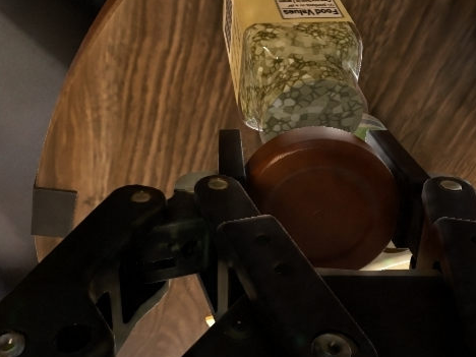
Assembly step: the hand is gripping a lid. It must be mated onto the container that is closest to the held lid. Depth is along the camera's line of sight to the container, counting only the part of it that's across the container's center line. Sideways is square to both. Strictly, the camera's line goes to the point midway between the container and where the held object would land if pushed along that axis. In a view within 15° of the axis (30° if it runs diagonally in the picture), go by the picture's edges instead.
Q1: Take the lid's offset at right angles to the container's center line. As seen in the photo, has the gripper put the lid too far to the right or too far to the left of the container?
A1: It has put it too far to the left.
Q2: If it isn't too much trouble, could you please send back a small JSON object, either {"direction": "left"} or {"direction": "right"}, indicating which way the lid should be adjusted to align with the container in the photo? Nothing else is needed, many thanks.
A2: {"direction": "right"}
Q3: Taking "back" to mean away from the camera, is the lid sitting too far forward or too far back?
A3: too far back
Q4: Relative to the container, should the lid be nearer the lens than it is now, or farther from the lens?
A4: Nearer
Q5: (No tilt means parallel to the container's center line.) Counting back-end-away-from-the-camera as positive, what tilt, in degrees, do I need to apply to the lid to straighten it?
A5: 21.5 degrees
